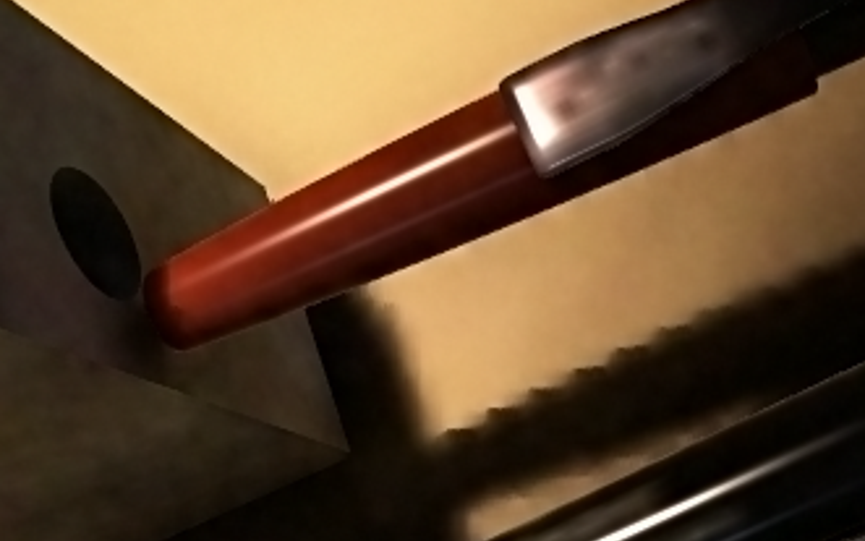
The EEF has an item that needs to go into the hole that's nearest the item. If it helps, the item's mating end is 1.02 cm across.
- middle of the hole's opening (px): [97, 233]
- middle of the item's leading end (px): [162, 313]
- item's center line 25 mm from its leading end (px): [423, 194]
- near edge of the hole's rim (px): [65, 246]
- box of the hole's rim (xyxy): [50, 166, 141, 301]
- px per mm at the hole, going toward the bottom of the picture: 11.5
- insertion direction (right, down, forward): [-0.86, 0.45, 0.24]
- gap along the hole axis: 1.8 mm
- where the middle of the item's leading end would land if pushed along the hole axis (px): [144, 322]
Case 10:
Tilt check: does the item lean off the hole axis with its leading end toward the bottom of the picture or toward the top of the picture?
up
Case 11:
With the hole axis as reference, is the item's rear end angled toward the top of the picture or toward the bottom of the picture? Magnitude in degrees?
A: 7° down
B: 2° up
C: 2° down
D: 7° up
C
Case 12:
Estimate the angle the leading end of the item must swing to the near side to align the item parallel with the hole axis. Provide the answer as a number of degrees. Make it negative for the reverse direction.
-2
